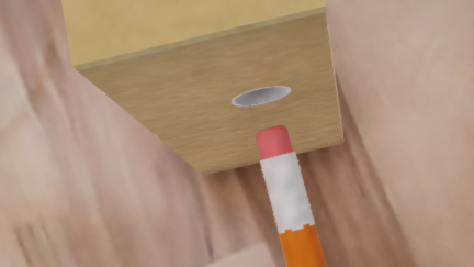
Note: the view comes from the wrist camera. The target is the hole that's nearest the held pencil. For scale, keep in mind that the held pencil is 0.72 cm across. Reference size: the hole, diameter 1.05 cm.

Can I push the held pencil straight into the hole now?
Not yet. Swing the held pencil's tail end 2.8° left and 10.3° to the near side, pivoting on its leading end. Then slide it straight in.
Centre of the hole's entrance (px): (261, 96)
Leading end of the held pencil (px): (270, 127)
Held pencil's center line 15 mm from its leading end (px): (290, 205)
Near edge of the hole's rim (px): (259, 89)
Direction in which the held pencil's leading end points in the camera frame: [-0.26, -0.96, 0.07]
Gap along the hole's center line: 6.5 mm
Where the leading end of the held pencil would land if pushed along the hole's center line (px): (263, 95)
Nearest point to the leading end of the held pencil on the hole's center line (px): (268, 128)
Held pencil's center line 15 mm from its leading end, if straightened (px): (286, 205)
